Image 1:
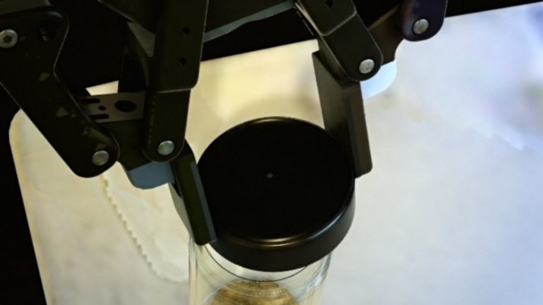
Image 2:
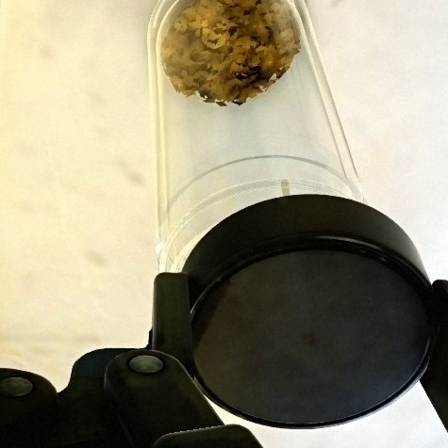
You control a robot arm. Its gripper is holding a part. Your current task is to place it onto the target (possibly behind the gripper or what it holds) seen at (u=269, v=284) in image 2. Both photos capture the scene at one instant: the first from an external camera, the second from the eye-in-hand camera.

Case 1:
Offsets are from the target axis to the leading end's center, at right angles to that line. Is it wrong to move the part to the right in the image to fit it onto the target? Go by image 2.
Yes

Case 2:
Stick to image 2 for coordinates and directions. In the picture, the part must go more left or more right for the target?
More left

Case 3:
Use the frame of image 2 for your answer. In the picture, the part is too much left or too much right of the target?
Too much right

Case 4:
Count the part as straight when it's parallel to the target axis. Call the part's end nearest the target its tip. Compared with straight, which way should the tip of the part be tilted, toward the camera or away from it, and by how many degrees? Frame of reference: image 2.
Toward the camera, 9°
